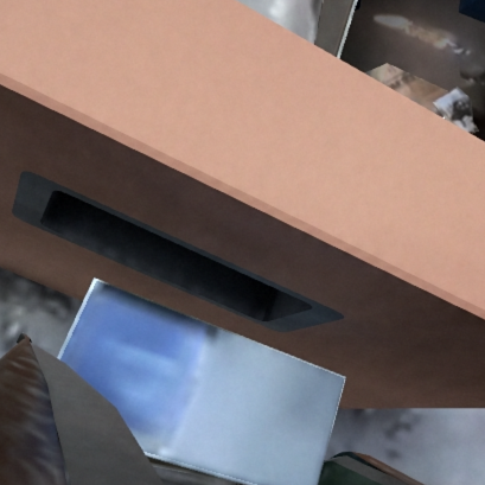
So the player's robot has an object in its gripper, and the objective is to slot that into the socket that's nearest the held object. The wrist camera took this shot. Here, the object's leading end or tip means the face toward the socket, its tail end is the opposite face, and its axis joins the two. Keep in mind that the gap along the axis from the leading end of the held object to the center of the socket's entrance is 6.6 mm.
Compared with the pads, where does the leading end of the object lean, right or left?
right
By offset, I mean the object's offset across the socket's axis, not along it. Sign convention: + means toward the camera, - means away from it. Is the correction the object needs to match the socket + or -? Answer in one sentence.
The correction is -.
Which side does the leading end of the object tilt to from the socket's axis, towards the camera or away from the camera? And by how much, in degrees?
towards, 1°
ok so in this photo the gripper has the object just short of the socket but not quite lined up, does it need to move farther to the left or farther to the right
farther to the left
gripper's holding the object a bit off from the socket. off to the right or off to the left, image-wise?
to the right
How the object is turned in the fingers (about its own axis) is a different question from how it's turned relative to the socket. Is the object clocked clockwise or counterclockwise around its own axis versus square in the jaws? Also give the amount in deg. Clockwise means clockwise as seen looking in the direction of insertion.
counterclockwise, 7°
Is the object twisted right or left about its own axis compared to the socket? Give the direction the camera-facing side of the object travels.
left
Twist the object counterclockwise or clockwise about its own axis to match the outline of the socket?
clockwise
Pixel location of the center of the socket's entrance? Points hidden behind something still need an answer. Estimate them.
(172, 264)
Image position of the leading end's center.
(211, 335)
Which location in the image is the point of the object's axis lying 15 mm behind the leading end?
(165, 464)
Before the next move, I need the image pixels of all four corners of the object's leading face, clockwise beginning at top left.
(94, 274), (350, 376), (304, 382), (85, 297)
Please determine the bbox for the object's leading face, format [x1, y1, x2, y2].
[85, 274, 350, 382]
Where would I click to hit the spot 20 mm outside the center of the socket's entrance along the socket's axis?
(110, 428)
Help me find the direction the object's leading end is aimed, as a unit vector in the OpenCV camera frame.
[0.32, -0.92, 0.22]
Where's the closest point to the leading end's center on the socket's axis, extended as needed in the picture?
(152, 316)
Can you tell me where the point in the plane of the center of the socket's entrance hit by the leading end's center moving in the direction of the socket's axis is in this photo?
(231, 281)
